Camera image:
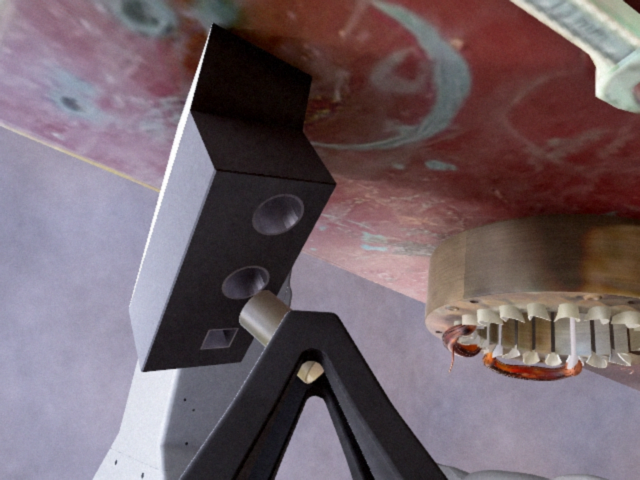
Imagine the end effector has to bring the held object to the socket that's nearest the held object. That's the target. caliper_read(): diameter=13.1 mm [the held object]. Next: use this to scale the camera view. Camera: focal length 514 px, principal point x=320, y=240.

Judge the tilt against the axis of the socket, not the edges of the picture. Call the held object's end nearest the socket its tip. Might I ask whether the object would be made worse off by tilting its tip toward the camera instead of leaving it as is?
Yes
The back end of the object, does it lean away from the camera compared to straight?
Yes
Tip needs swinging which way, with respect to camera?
Away from the camera.
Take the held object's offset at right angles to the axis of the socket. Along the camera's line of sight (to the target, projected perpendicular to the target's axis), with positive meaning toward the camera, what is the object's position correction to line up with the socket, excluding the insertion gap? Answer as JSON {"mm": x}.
{"mm": -2.1}
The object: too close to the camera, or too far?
Too close
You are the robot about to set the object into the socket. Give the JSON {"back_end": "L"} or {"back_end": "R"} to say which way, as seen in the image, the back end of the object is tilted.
{"back_end": "R"}
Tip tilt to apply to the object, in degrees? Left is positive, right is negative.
-24.2°
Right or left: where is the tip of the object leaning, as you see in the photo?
left
